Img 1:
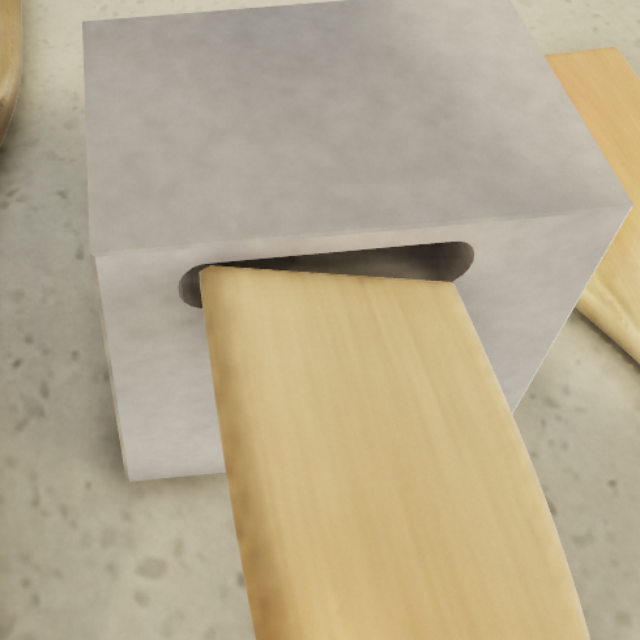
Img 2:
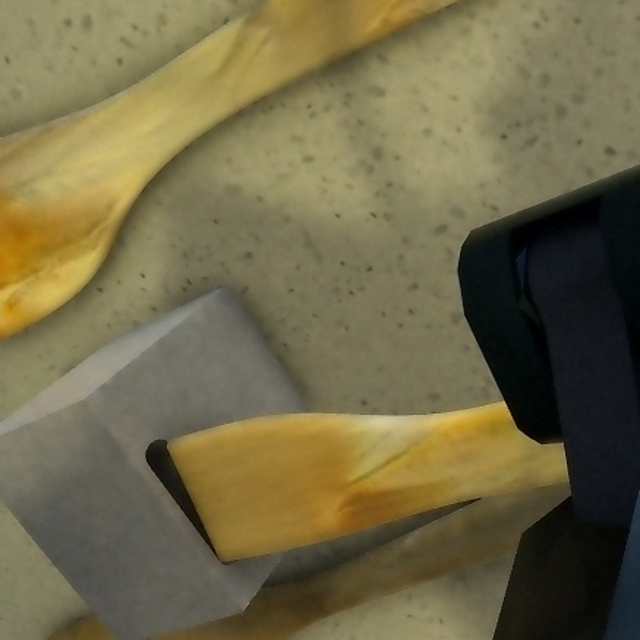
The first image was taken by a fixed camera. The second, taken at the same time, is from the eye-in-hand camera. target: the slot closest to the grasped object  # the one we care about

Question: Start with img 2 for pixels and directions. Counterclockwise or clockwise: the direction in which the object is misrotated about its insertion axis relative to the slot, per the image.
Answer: clockwise
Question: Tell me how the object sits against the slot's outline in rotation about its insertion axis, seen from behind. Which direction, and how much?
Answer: Clockwise, 13 degrees
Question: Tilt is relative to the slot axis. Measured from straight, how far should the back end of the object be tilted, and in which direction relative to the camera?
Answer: 8°, away from the camera
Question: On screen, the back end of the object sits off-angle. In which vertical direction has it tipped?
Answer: Down
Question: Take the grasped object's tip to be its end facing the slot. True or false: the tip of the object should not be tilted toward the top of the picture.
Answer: True
